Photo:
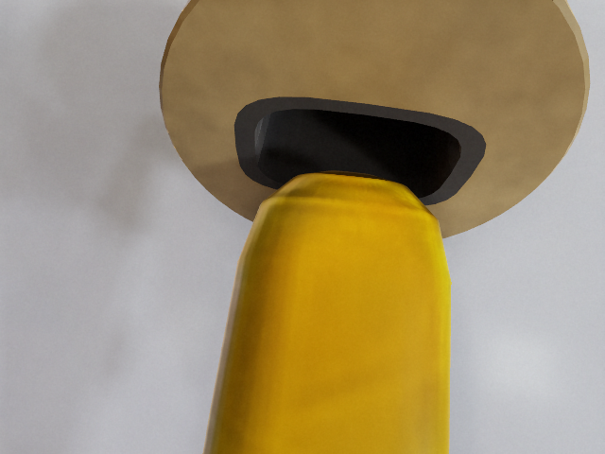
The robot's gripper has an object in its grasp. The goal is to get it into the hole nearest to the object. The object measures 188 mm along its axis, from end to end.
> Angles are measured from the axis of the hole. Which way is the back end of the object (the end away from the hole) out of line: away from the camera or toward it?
Away from the camera

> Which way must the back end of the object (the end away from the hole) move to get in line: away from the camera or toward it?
Toward it
